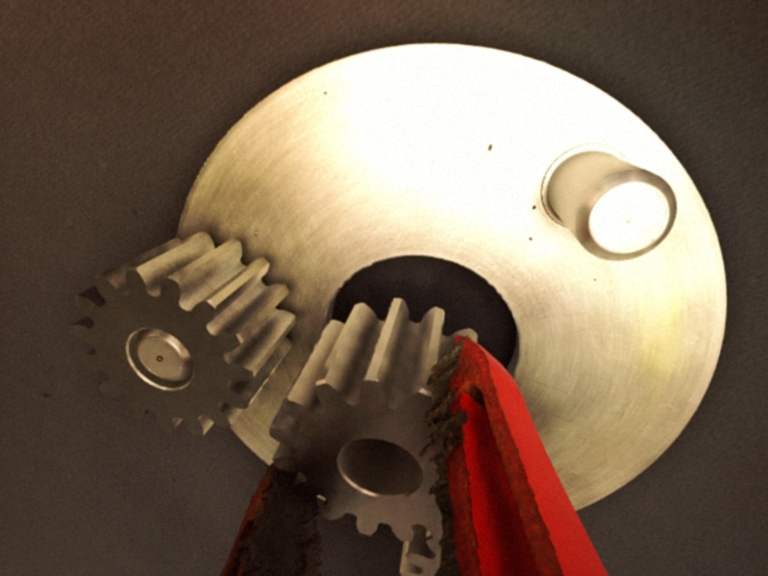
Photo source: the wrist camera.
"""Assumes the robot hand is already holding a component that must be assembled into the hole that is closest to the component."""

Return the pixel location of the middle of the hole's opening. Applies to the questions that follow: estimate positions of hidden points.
[417, 348]
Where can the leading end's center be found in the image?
[402, 377]
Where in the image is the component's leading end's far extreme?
[389, 439]
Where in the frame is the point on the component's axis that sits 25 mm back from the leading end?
[379, 469]
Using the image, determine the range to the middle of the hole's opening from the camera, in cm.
11.0 cm
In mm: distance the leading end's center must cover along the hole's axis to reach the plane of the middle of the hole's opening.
13.2 mm
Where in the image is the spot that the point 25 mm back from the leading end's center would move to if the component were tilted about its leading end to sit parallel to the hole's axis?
[382, 461]
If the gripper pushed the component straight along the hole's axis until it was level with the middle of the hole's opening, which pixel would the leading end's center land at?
[409, 346]
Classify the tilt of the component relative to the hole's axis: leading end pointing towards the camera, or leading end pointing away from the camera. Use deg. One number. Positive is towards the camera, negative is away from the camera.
4.9
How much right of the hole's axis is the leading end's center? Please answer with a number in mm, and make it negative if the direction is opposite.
-2.2
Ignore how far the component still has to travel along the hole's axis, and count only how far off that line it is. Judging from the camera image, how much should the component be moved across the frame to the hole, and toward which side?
2.2 mm toward the right
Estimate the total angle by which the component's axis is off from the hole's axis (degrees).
4.9°
